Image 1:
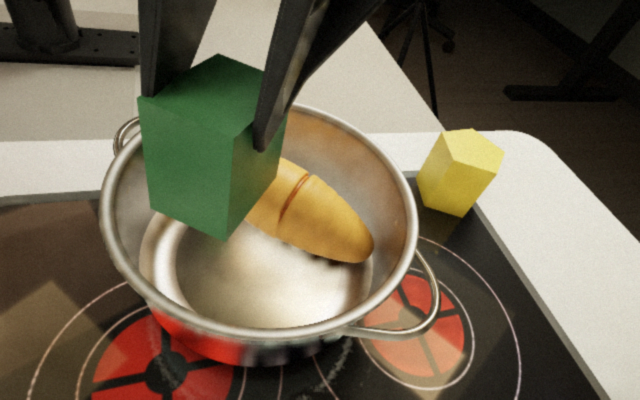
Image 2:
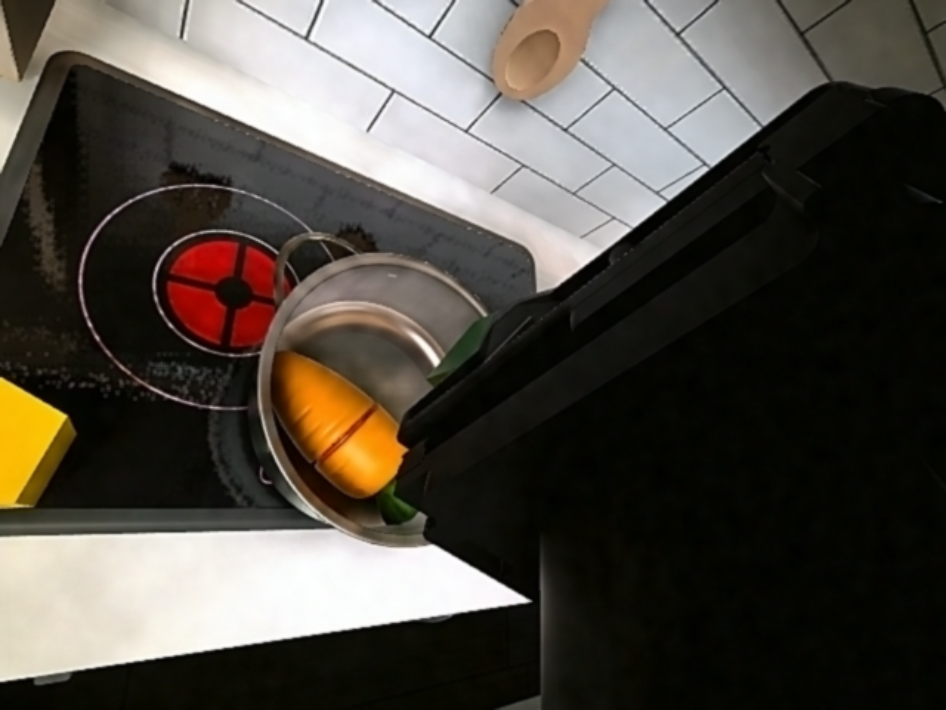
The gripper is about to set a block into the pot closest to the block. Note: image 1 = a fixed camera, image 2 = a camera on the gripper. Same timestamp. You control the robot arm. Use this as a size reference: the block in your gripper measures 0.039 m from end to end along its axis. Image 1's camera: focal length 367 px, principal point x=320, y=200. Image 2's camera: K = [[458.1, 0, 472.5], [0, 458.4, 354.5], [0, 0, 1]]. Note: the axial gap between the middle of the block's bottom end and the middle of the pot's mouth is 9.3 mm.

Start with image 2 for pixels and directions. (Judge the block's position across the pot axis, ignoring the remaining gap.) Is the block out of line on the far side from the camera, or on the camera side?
On the far side from the camera, 23.2 mm.

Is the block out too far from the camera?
Yes

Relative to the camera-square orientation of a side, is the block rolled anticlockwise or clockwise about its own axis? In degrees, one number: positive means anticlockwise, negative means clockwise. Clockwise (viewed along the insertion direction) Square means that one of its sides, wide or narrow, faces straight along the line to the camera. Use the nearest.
+29

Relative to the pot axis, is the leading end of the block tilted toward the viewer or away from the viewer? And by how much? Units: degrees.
Away, 5°

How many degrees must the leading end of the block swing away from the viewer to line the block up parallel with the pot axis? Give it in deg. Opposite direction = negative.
-5

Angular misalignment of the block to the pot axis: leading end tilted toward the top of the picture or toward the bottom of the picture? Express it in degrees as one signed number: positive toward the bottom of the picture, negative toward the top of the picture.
-3
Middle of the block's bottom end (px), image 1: x=219, y=191
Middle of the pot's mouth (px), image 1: x=272, y=186
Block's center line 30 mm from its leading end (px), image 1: x=223, y=116
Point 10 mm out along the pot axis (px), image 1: x=275, y=168
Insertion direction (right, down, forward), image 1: [-0.20, 0.65, 0.74]
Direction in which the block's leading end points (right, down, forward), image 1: [-0.22, 0.71, 0.67]
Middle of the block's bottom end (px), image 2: x=471, y=371
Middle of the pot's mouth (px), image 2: x=416, y=388
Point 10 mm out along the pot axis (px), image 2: x=428, y=383
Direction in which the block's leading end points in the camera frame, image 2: [-0.55, 0.20, 0.81]
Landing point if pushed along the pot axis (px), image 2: x=458, y=376
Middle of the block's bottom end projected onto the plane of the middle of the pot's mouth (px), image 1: x=219, y=208

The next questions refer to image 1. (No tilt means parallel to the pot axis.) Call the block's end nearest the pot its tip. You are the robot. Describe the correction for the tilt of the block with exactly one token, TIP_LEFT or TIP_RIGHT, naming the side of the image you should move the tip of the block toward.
TIP_RIGHT

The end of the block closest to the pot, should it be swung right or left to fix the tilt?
It should be swung right.
